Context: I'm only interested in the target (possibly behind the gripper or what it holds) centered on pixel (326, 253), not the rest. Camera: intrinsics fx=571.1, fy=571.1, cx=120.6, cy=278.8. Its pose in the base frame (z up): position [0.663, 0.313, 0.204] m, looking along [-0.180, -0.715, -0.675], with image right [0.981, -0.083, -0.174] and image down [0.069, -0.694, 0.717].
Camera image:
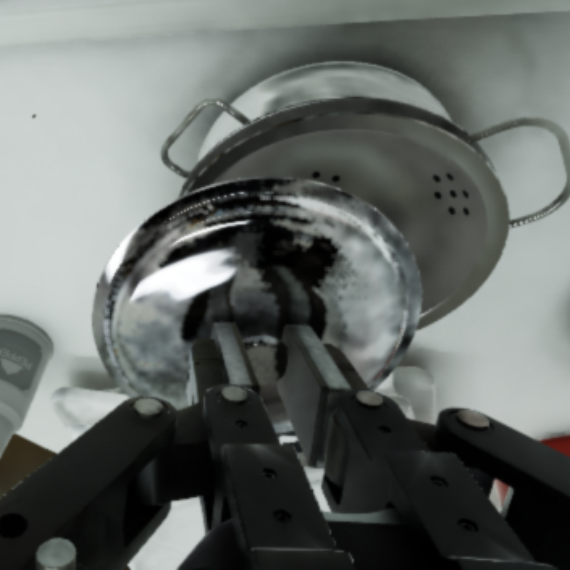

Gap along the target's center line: 26 mm
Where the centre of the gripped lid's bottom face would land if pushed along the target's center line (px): (252, 263)
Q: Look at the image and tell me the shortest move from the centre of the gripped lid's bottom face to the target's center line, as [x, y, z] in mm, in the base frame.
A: [22.4, 6.4, 0.0]
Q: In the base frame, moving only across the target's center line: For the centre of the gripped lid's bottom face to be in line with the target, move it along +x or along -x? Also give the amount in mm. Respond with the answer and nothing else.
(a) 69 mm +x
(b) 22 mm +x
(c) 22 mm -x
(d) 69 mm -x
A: b
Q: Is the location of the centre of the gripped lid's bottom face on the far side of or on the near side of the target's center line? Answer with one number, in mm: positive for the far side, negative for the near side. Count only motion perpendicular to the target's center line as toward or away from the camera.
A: +3
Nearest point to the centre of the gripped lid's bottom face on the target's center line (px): (332, 316)
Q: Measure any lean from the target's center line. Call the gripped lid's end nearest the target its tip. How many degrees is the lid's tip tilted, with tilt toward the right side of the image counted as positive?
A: -10°
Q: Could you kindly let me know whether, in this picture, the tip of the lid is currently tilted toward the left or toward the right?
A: The tip is tilted toward the left.
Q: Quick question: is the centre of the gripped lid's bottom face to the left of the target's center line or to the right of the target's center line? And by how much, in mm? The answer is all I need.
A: Left, 23 mm
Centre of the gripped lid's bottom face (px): (251, 324)
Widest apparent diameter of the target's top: 340 px
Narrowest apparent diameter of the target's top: 234 px
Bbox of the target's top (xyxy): [169, 112, 509, 349]
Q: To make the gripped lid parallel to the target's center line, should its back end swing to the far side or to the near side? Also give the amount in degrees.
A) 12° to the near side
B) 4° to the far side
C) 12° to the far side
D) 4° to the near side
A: C
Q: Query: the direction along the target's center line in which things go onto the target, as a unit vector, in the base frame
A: [0.00, 0.00, -1.00]
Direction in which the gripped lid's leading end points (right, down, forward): [0.05, -0.55, 0.83]
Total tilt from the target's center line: 15°
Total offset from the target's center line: 23 mm
